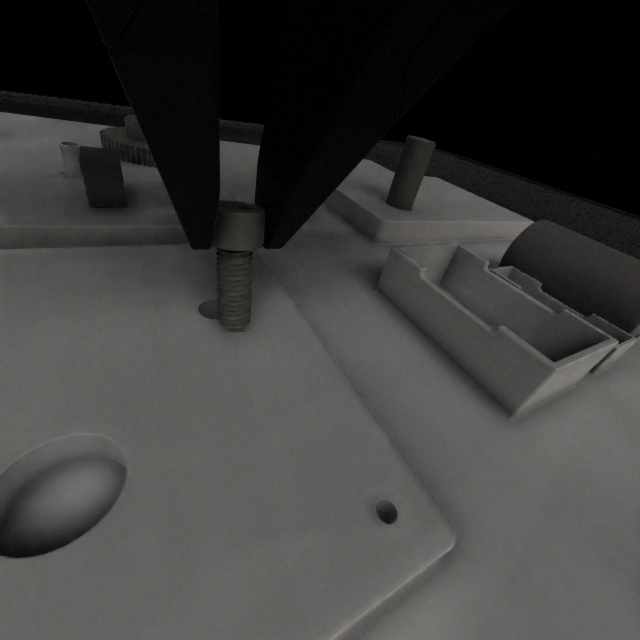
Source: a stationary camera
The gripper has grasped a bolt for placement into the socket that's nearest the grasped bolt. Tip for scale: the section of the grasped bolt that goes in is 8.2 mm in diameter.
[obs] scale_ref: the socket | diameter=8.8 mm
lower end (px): (234, 320)
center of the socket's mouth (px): (215, 308)
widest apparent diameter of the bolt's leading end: 33 px
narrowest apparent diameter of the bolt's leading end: 16 px
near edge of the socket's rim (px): (215, 318)
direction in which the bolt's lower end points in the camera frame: [-0.14, 0.87, 0.47]
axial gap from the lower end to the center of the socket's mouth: 2.3 mm
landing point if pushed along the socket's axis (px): (233, 327)
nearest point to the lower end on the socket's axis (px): (215, 302)
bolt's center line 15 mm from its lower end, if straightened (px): (236, 269)
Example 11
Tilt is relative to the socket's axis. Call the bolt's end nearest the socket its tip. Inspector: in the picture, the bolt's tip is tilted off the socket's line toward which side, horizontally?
Right
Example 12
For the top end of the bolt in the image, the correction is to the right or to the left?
right
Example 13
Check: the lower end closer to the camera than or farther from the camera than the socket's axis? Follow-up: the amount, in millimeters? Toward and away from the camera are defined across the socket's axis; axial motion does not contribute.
7.7 mm closer
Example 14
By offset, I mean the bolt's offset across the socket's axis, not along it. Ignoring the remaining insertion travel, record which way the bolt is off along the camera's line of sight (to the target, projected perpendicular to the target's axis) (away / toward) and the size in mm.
Toward, 7.7 mm
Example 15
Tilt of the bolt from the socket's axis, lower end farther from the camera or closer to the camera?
closer
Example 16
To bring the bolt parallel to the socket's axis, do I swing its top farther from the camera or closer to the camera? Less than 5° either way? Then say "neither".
closer
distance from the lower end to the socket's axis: 9.1 mm
